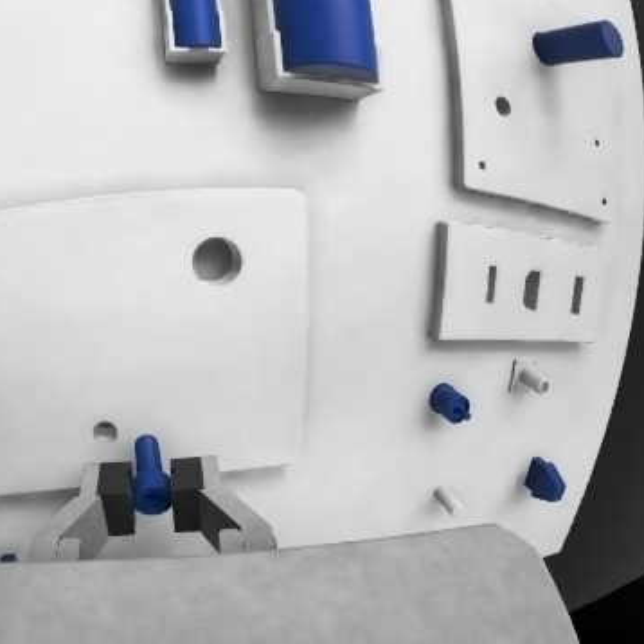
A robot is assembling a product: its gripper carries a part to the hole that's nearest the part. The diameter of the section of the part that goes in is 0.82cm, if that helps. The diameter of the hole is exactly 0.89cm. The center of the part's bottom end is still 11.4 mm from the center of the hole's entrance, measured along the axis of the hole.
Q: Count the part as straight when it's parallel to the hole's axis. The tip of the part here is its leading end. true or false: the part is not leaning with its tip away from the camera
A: true
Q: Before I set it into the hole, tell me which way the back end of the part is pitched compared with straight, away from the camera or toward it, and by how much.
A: Away from the camera by 12°
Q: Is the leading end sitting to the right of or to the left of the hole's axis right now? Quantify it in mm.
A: 15 mm right
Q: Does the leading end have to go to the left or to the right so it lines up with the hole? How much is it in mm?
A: 15 mm left
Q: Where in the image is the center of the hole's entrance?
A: x=105, y=433
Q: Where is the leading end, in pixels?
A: x=146, y=443
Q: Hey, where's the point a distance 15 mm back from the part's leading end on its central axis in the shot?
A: x=150, y=473
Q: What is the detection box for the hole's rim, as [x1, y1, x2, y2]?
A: [92, 422, 117, 444]
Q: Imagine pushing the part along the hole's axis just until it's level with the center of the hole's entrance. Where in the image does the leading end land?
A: x=144, y=429
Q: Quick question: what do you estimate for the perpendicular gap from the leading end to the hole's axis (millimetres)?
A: 15
